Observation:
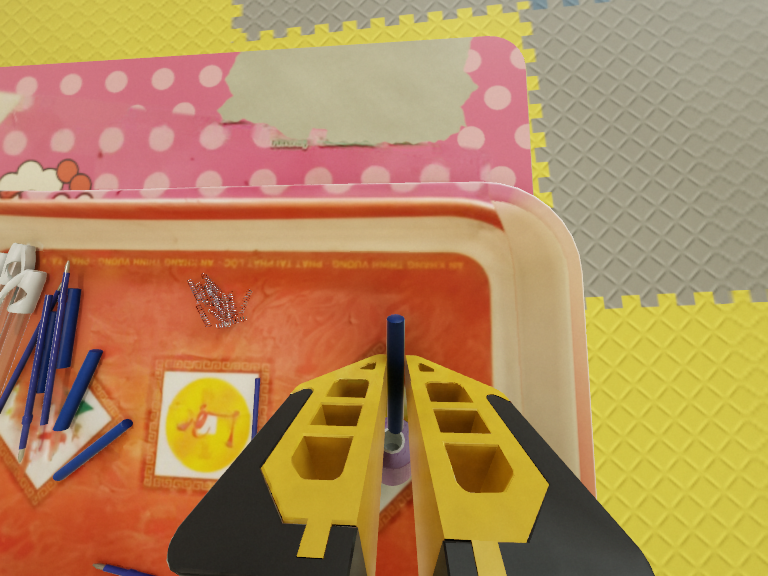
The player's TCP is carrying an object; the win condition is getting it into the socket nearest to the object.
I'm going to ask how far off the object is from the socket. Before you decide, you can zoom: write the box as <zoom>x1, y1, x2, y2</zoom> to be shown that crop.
<zoom>320, 360, 450, 490</zoom>
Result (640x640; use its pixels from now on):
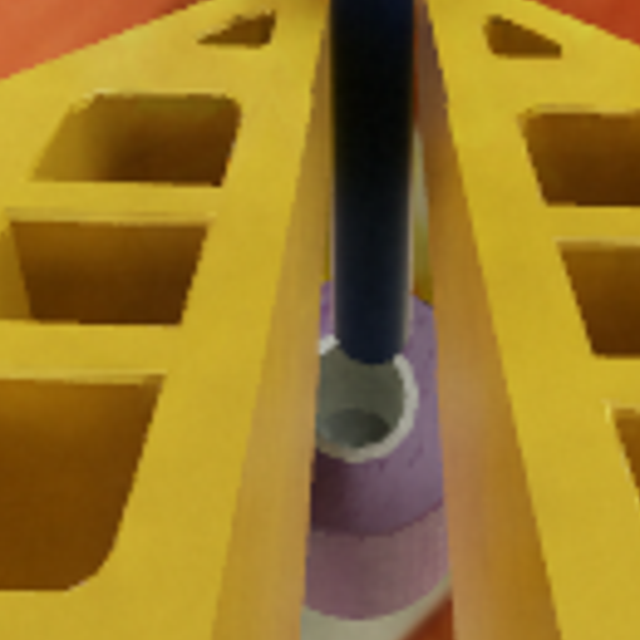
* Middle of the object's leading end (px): (371, 332)
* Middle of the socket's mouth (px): (354, 393)
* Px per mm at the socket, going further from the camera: 10.6
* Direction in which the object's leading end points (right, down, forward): [0.02, 0.94, 0.35]
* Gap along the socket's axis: 13.3 mm
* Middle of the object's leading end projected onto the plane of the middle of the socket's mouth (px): (370, 421)
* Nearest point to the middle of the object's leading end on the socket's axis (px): (354, 305)
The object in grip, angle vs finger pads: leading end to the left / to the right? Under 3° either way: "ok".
ok
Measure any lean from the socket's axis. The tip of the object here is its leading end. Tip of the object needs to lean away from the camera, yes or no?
Yes
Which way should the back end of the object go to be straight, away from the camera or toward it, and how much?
Toward the camera, 5 degrees.
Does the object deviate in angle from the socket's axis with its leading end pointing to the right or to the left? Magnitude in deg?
0°
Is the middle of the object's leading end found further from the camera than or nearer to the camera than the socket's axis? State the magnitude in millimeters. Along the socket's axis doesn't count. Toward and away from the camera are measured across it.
Nearer, 2.5 mm
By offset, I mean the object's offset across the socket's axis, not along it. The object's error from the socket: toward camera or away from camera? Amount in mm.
Toward camera, 2.5 mm.
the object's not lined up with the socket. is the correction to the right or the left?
to the left
